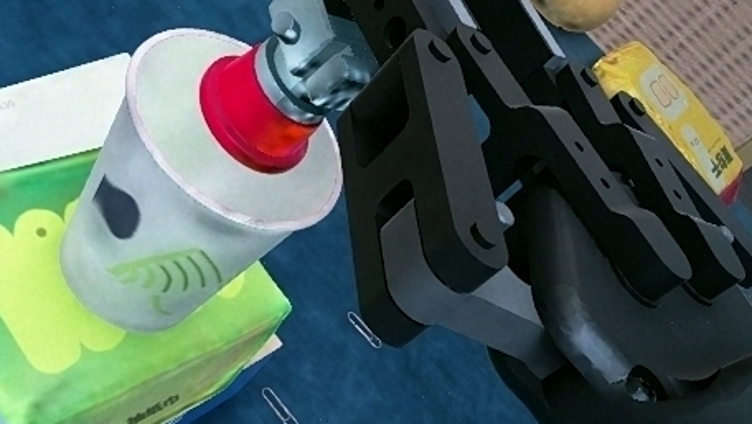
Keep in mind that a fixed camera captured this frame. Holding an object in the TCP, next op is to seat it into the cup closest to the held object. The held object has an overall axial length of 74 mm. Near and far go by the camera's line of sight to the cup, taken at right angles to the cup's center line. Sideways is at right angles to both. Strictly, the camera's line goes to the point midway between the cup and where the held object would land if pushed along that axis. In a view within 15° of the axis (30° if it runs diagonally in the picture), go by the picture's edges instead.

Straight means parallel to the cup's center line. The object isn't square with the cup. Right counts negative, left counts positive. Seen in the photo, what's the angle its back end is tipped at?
-9°
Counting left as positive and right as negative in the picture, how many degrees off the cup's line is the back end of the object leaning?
-9°
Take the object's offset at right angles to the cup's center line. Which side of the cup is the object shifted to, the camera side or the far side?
The camera side, 5.4 mm.
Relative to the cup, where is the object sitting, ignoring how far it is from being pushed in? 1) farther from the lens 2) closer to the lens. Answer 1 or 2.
2
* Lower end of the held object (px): (248, 121)
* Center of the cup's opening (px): (241, 125)
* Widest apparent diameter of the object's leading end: 129 px
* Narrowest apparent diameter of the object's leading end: 77 px
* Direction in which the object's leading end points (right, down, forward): [-0.66, 0.36, 0.67]
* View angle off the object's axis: 52°
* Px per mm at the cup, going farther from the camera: 2.1
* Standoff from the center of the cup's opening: 7.4 mm
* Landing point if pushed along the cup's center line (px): (236, 136)
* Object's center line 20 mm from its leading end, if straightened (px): (282, 75)
